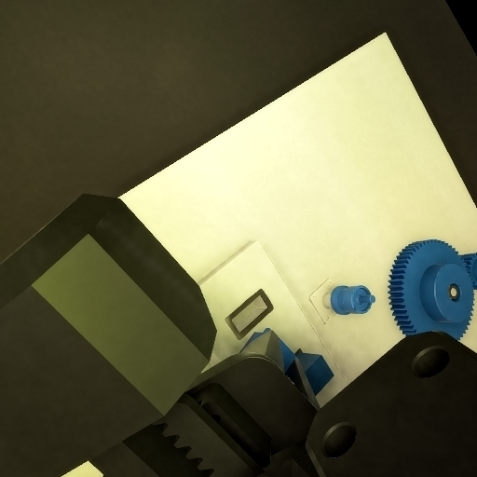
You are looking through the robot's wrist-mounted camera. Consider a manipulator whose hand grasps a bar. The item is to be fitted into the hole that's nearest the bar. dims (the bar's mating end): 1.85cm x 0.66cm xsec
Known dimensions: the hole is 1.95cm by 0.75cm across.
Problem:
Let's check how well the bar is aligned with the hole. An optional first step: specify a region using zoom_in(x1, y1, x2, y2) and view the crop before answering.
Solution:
zoom_in(140, 230, 330, 420)
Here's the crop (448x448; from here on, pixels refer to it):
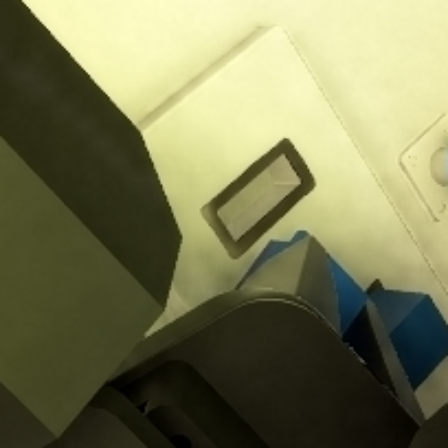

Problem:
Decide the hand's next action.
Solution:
Twist the bar 12° clockwise, as seen from its tail end. Move the bar 17.4 mm up in the image and 8.4 mm away from the camera. Then guide it straight in.

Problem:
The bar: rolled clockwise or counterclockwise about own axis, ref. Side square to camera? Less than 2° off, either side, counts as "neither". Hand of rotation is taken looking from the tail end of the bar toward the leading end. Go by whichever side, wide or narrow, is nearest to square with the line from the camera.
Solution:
Clockwise

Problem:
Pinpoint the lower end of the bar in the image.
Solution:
[253, 291]

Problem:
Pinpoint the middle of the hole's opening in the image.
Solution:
[260, 196]

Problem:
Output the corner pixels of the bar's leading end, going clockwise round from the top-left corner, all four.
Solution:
[270, 239], [293, 263], [235, 345], [210, 321]

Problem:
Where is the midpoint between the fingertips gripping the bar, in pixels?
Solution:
[309, 278]

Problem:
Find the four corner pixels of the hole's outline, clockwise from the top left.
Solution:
[215, 211], [284, 151], [304, 182], [236, 243]

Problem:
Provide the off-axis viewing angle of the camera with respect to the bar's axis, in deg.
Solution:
31°

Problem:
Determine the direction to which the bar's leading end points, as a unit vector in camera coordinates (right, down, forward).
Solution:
[-0.50, 0.12, 0.86]

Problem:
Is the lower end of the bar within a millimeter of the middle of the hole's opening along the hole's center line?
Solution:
No

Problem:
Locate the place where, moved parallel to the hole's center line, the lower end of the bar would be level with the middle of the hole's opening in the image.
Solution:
[217, 287]

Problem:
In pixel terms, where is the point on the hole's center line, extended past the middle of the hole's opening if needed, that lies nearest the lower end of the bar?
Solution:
[297, 196]
